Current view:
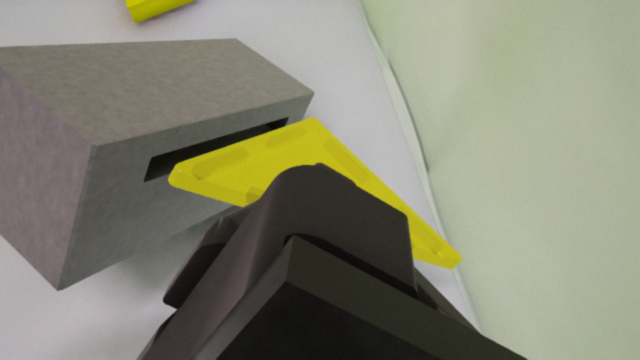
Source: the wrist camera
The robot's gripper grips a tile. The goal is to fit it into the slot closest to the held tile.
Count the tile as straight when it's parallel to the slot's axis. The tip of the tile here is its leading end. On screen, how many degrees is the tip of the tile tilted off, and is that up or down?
7°, up
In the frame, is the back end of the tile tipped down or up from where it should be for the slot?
down
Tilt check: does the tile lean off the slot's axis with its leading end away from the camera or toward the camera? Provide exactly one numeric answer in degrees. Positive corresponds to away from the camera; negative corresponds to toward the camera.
-6
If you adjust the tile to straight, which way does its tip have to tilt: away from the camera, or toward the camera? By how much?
Away from the camera, 6 degrees
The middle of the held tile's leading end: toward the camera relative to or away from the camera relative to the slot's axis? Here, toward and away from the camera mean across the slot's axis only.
toward
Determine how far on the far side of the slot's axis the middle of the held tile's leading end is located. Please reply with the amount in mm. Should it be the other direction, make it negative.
-24.0
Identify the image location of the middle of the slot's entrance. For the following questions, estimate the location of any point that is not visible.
[228, 144]
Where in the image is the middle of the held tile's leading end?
[253, 141]
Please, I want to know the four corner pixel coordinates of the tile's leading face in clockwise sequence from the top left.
[173, 163], [313, 115], [305, 127], [164, 179]
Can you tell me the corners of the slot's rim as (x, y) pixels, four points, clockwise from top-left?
[151, 157], [289, 116], [280, 135], [143, 182]
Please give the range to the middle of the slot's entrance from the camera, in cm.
17.9 cm
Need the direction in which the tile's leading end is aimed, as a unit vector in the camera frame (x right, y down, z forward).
[-0.71, -0.69, 0.16]
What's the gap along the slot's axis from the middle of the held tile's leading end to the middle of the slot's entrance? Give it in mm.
17.7 mm
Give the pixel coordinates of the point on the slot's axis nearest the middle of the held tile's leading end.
[265, 172]
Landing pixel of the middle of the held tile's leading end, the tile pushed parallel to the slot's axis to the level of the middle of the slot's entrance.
[211, 109]
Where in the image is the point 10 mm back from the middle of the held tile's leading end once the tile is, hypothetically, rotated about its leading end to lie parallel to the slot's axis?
[278, 160]
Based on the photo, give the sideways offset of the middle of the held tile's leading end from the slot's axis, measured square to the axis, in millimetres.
24.7 mm
